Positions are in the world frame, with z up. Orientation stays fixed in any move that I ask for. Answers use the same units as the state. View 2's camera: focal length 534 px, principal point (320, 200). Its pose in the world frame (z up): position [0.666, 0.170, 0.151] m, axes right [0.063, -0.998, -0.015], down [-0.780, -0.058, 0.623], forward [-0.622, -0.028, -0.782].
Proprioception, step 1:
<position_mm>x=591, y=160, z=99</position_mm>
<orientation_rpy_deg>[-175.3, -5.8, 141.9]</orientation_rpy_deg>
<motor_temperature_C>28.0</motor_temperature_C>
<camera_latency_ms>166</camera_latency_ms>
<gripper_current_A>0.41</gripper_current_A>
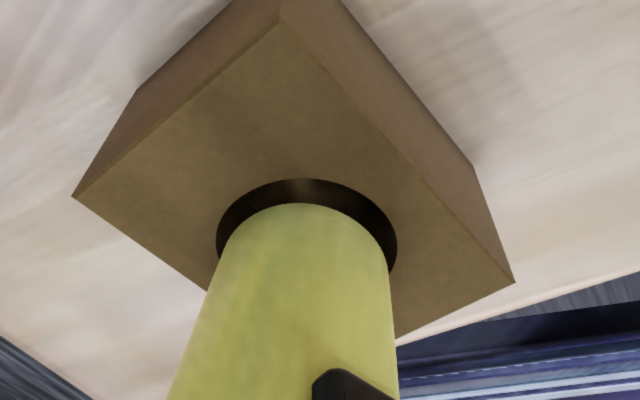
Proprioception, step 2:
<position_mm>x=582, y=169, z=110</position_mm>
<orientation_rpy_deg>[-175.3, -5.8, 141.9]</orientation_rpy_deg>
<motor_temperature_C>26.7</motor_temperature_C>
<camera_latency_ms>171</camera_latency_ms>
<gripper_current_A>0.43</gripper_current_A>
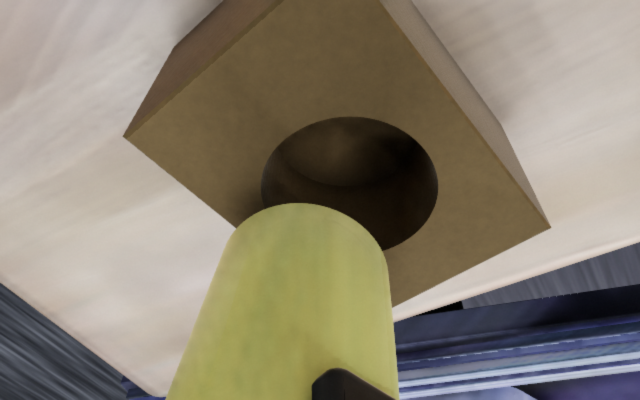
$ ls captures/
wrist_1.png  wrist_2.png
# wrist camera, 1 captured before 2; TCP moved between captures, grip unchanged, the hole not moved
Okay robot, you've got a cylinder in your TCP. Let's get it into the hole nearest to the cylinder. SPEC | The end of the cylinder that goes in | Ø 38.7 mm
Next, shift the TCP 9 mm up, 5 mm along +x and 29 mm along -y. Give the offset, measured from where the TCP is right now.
x=5, y=-29, z=9

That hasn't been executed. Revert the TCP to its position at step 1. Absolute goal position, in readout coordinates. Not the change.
x=591, y=160, z=99
